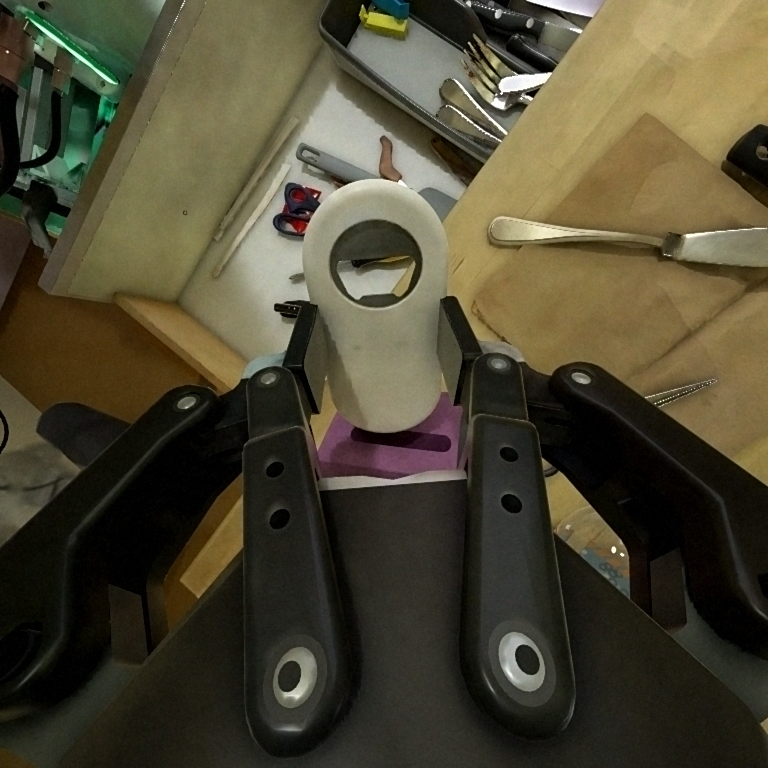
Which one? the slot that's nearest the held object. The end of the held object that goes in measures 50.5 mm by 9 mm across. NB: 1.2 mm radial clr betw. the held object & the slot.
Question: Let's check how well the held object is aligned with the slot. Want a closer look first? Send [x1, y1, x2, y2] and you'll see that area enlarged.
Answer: [220, 150, 600, 530]
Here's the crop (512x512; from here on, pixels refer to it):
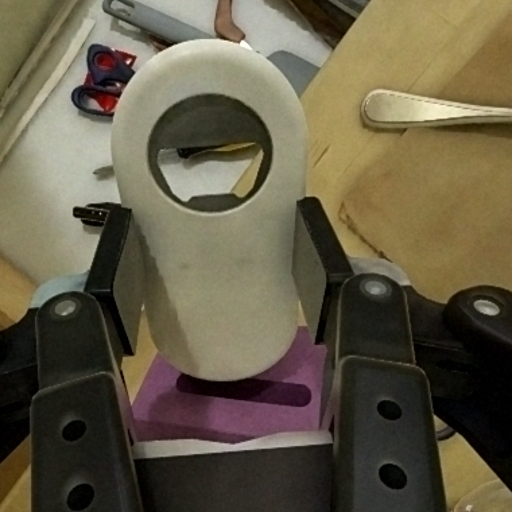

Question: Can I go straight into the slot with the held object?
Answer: No. Tilt the held object's tail end 2° to the near side, pivoting on its leading end. Turn it 14° clockwise, as seen from its tail end. Move the held object 5.0 mm right. Then guide it straight in.

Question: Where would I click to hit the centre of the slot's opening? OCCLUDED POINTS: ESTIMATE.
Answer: (241,388)

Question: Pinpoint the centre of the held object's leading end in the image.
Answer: (227,377)

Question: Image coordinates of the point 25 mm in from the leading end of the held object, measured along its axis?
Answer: (223,324)

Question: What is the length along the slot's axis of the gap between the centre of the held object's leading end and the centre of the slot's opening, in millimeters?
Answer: 6.7 mm

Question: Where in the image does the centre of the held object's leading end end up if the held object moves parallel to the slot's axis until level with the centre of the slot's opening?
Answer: (228,389)

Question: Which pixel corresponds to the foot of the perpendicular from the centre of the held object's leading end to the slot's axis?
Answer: (240,376)
